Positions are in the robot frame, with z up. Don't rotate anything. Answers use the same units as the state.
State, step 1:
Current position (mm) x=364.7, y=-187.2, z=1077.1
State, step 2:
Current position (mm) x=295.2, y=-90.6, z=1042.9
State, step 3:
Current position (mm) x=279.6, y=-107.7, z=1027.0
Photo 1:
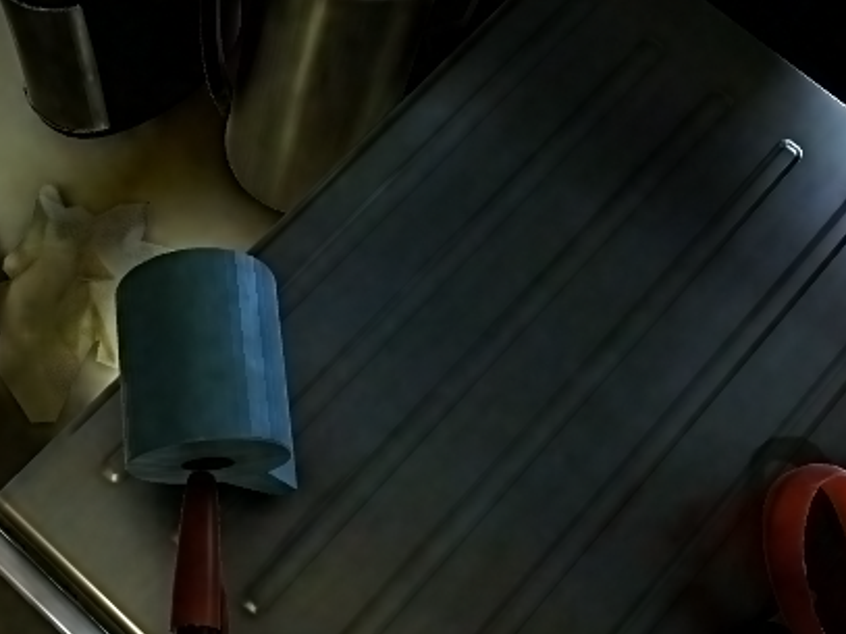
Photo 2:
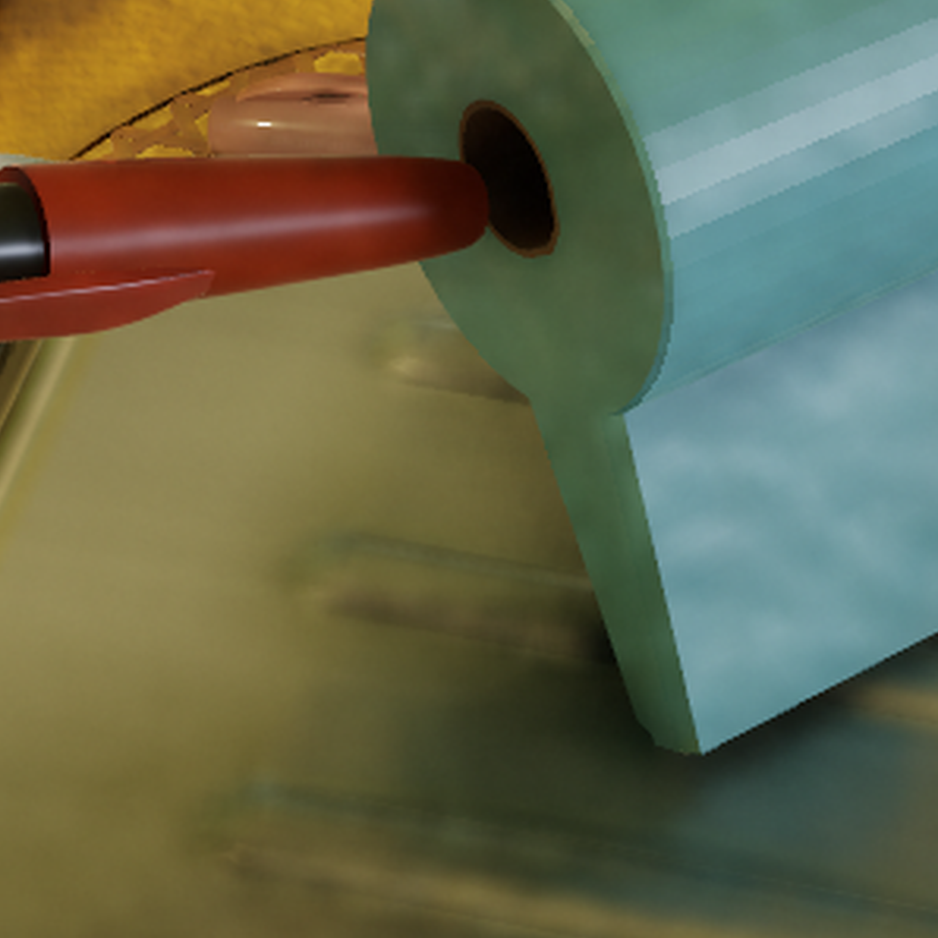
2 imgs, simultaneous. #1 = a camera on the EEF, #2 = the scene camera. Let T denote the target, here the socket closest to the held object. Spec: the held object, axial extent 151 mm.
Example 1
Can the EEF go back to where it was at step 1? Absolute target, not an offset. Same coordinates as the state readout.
x=364.7, y=-187.2, z=1077.1
